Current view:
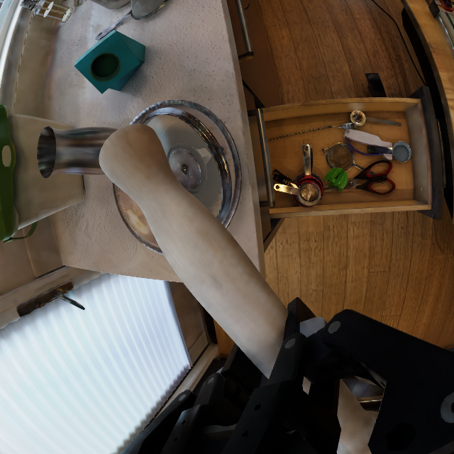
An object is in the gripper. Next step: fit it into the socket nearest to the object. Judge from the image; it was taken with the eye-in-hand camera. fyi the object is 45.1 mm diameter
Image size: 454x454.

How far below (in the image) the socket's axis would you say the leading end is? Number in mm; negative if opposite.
2.1
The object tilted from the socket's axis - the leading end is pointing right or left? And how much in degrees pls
Left, 11°
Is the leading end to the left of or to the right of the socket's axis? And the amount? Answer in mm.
Right, 2.5 mm
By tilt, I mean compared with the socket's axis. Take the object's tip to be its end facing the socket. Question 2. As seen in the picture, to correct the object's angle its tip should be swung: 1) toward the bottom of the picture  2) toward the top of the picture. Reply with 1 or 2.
1
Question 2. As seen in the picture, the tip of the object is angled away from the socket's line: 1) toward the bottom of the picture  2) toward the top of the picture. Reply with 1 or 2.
2
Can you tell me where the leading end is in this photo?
(127, 148)
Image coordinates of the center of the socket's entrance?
(105, 67)
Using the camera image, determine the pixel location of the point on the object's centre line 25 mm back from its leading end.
(142, 171)
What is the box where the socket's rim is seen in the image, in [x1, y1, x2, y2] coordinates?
[90, 53, 119, 80]
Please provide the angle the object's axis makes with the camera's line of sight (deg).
46°
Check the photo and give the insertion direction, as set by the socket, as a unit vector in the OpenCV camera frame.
[-0.46, -0.77, 0.45]
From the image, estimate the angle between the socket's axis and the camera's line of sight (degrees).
13°
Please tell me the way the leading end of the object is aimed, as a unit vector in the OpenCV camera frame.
[-0.62, -0.76, 0.21]
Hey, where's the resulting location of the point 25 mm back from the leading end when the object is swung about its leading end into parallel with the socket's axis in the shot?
(133, 170)
